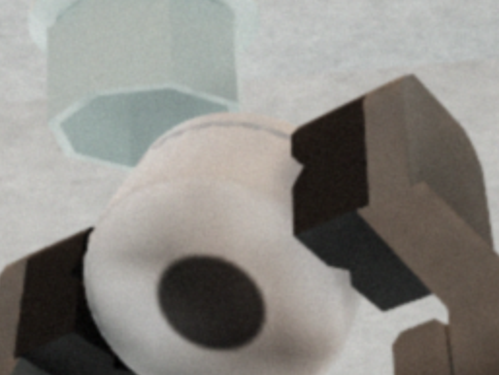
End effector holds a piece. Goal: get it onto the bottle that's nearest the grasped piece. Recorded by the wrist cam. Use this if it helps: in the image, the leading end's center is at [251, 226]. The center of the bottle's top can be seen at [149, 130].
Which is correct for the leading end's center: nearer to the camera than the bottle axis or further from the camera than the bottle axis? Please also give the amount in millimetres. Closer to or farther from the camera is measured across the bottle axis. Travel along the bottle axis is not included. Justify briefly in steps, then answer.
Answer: Leading end at [251, 226], bottle at [149, 130]
Gap along the axis ≈ 15.4 mm
Pushed straight on, it lands at [243, 114]
Its miss has a component of 11.2 px nearer to the camera
Scale that way ≈ 3.48 px/mm
Offset = 11.2 / 3.48 = 3.2 mm
=> 3.2 mm nearer
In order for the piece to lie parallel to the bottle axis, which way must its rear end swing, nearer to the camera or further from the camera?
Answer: further
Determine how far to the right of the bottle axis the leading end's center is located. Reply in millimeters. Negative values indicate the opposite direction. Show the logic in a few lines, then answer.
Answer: Leading end at [251, 226], bottle at [149, 130]
Gap along the axis ≈ 15.4 mm
Pushed straight on, it lands at [243, 114]
Its miss has a component of 94.7 px to the right
Scale that way ≈ 7.76 px/mm
Offset = 94.7 / 7.76 = 12.2 mm
=> 12.2
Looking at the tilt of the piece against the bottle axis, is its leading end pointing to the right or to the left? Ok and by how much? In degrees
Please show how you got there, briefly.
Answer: Leading end at [251, 226]
10 mm back along its center line: [228, 269]
If it were straight, that would be at [256, 303]
The difference has a component of 26.7 px to the left
At about 8.42 px/mm, that's 26.7 / 8.42 = 3.2 mm
Its rear end leans asin(3.2 / 10) = 19° that way, so its leading end points to the right
=> 19° right
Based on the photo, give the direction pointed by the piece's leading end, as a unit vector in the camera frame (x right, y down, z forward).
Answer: [0.26, -0.48, 0.84]
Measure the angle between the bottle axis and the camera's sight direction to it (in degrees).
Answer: 64
